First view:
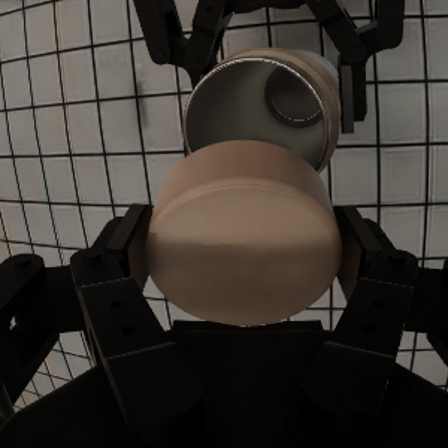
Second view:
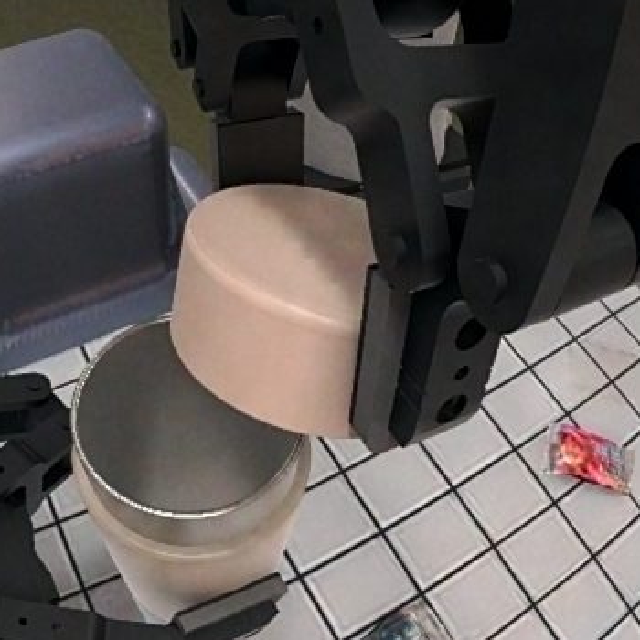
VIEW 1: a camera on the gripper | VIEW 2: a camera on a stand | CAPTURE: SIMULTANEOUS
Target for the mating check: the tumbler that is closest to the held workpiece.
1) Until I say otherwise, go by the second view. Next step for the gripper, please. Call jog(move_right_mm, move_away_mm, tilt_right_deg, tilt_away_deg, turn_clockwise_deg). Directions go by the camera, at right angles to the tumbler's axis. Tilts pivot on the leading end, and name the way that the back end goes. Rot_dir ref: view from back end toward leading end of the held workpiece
jog(-26.5, -12.4, -8, -19, 0)
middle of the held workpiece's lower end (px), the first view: [243, 217]
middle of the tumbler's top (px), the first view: [252, 132]
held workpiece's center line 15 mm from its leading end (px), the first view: [243, 244]
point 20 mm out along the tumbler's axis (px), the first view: [240, 143]
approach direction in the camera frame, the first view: [0.23, -0.21, 0.95]
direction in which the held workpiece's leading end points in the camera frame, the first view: [-0.01, -0.47, 0.89]
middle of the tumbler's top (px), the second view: [188, 405]
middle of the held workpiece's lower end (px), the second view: [308, 342]
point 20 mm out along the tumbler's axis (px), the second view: [185, 356]
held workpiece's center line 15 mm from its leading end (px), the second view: [325, 286]
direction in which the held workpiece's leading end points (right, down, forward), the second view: [-0.18, 0.83, 0.52]
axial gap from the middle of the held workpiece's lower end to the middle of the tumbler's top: 12.0 mm
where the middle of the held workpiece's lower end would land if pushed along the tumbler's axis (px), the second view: [302, 370]
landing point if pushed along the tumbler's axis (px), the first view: [250, 206]
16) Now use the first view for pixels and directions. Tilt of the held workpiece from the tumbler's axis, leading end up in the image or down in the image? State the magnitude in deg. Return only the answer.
15 degrees up
